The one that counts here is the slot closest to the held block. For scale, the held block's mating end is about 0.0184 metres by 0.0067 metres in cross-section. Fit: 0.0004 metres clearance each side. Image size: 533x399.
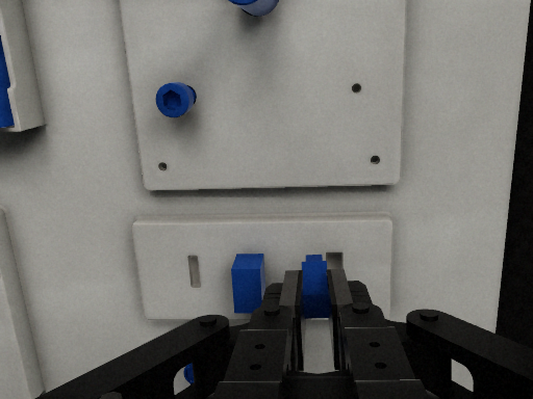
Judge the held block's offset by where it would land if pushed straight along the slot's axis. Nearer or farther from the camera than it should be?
nearer

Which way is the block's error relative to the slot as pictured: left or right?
Left

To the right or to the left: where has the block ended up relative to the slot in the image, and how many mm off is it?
To the left, 9 mm
